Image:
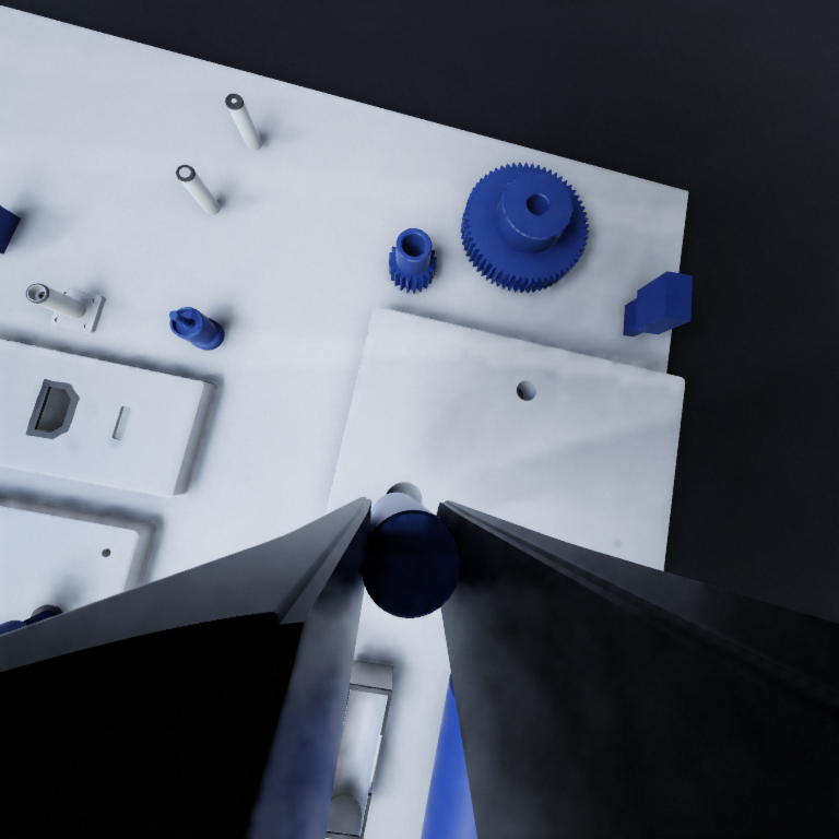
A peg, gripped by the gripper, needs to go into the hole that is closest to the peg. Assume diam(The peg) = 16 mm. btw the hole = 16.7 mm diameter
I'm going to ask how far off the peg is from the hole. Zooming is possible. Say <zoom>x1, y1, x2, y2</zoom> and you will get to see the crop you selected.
<zoom>260, 410, 490, 640</zoom>
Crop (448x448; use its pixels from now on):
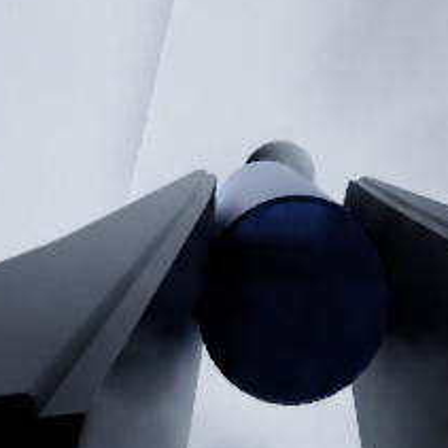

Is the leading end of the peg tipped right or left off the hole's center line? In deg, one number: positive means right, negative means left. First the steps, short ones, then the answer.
Leading end at x=263, y=210
30 mm back along its center line: x=278, y=249
If it were straight, that would be at x=262, y=275
The difference has a component of 15.9 px right
At about 8.91 px/mm, that's 15.9 / 8.91 = 1.8 mm
Its tail end leans asin(1.8 / 30) = 3° that way, so its leading end points left
So: -3

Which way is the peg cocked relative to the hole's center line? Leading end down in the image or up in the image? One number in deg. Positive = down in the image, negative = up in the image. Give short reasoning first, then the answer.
Leading end at x=263, y=210
30 mm back along its center line: x=278, y=249
If it were straight, that would be at x=262, y=275
The difference has a component of 25.5 px up in the image
At about 9.19 px/mm, that's 25.5 / 9.19 = 2.8 mm
Its tail end leans asin(2.8 / 30) = 5° that way, so its leading end points down in the image
So: +5

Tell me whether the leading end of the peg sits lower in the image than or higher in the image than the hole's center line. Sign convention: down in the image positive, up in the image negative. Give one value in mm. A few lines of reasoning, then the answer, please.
Leading end at x=263, y=210, hole at x=280, y=179
Gap along the axis ≈ 30.8 mm
Pushed straight in, it lands at x=264, y=176
Its miss has a component of 3.7 px up in the image
Scale that way ≈ 4.71 px/mm
Offset = 3.7 / 4.71 = 0.8 mm
So: -0.8

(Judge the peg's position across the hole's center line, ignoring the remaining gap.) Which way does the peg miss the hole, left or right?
left

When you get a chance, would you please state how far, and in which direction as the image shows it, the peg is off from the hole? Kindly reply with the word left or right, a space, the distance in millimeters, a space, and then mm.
left 3.6 mm

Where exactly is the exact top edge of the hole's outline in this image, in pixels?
x=280, y=140

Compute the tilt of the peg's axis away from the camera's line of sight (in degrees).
9°

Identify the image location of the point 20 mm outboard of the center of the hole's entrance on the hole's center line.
x=283, y=200

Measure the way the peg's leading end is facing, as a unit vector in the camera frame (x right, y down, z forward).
[-0.13, 0.18, 0.97]
